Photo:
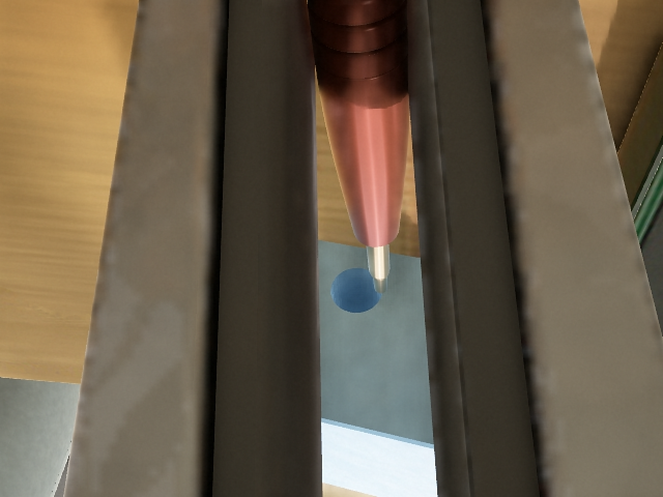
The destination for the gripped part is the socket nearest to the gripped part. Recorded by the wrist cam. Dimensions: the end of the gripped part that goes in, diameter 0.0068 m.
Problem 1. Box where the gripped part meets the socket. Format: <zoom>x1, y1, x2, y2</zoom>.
<zoom>280, 180, 480, 380</zoom>
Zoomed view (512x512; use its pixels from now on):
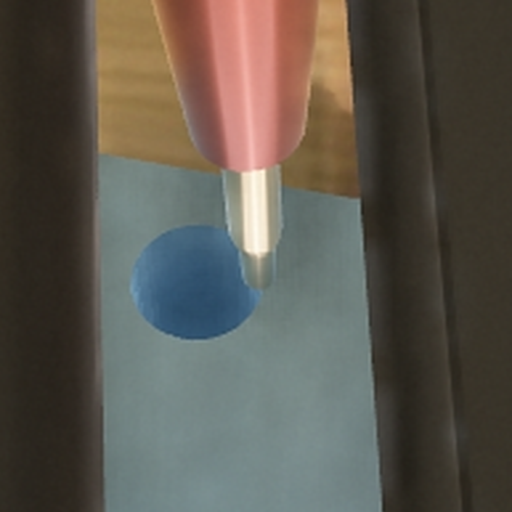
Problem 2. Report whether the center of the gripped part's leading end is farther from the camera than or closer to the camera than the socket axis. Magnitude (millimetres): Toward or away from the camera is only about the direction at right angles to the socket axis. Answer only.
1.9 mm closer
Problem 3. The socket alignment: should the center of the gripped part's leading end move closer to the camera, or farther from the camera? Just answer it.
Farther
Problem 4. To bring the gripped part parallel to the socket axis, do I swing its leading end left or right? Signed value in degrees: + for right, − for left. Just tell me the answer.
-1
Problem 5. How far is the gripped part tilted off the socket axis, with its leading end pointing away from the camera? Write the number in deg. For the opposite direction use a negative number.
0
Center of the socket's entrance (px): (196, 281)
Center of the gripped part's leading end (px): (260, 290)
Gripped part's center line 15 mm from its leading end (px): (250, 166)
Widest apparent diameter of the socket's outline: 131 px
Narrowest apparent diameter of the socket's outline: 114 px
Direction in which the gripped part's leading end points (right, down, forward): [0.10, 0.54, 0.83]
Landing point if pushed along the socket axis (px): (260, 302)
